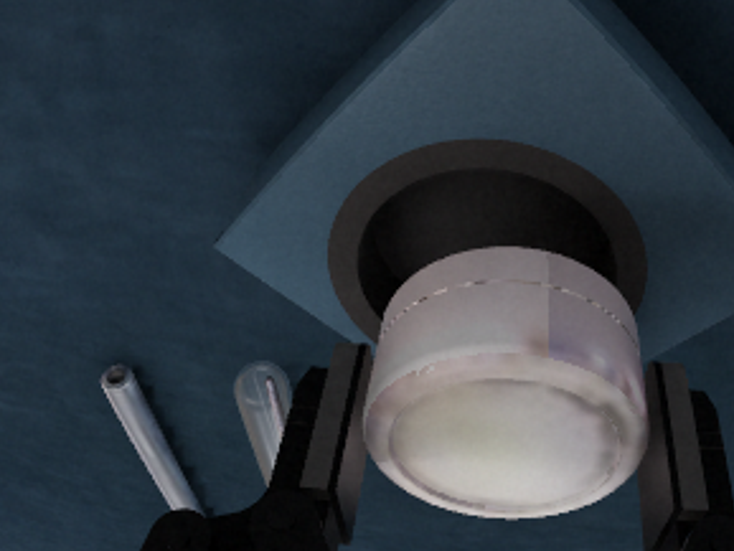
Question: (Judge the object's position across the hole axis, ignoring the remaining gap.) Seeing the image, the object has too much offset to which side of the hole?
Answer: The right
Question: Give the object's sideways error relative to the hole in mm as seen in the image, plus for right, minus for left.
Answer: +6.9 mm
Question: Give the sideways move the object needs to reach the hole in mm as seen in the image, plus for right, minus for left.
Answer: -6.9 mm
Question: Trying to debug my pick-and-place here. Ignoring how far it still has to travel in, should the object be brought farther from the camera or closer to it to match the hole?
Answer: Closer
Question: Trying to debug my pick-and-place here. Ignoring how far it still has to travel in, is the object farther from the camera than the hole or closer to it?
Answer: Farther
